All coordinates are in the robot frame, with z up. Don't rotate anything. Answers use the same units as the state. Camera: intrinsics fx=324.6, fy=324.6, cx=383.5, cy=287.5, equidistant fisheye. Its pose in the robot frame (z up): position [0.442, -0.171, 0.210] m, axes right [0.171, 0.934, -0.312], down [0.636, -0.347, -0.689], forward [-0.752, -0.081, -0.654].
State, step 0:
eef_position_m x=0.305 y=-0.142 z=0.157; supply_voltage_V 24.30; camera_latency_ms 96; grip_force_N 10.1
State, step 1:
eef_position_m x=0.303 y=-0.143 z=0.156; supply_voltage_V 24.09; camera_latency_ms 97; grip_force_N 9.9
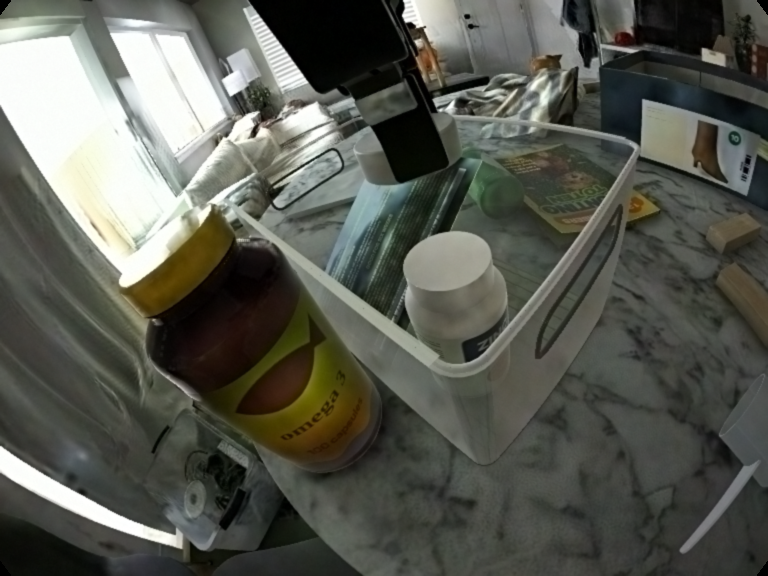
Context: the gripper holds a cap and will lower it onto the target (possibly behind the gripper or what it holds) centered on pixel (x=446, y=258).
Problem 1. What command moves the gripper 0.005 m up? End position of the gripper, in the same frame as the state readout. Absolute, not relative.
x=0.303 y=-0.143 z=0.161
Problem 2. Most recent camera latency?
97 ms
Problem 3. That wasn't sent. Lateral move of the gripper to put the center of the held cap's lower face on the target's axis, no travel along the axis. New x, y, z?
x=0.332 y=-0.145 z=0.156
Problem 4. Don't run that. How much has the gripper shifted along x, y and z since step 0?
x=-0.002 y=-0.001 z=-0.001
